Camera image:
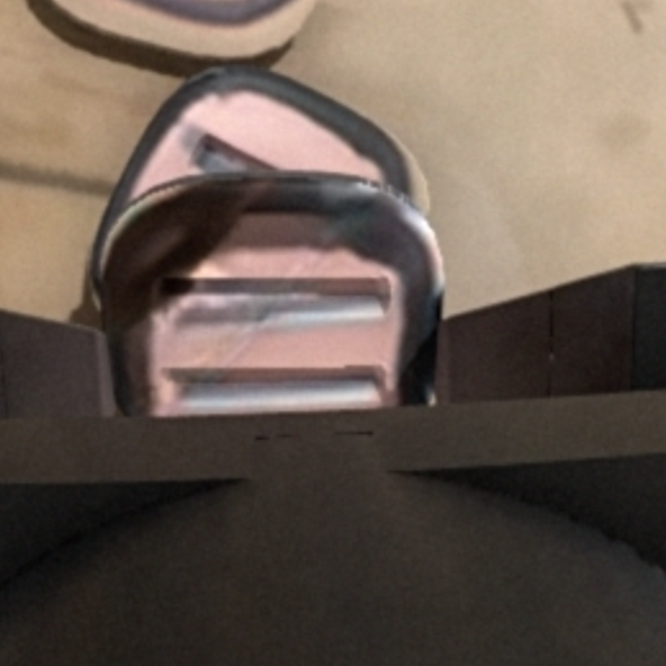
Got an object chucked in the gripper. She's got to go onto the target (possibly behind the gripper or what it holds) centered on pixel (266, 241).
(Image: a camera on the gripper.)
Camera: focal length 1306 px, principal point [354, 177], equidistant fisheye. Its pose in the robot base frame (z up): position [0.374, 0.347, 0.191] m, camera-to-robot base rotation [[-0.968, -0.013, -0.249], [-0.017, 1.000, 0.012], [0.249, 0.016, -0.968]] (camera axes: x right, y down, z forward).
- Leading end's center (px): [271, 313]
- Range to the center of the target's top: 18.7 cm
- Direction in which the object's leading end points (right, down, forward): [-0.06, -0.47, 0.88]
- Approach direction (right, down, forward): [-0.25, -0.02, 0.97]
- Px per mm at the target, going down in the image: 7.0
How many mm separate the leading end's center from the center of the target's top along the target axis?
Can't tell exactly when looking along the axis: about 0 to 20 mm. A side view would help.
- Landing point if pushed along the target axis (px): [256, 303]
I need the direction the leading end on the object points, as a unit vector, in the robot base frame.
[-0.16, -0.46, -0.87]
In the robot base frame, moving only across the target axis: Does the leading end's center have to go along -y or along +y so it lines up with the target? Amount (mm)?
8.9 mm -y
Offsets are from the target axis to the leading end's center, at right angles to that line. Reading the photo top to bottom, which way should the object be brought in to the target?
Toward the top
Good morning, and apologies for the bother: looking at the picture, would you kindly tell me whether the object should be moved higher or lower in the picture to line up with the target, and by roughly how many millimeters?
Higher, by 8.9 mm
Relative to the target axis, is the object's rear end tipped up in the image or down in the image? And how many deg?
27.1° down
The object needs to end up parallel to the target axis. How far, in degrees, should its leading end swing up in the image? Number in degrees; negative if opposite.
-27.1
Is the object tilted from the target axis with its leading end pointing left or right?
Right
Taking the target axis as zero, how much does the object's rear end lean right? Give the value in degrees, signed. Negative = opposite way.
-9.6
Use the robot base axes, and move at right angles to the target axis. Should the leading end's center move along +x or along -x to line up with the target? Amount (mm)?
1.2 mm -x
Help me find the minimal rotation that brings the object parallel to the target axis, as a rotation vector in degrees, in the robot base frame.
[27, -9, 0]
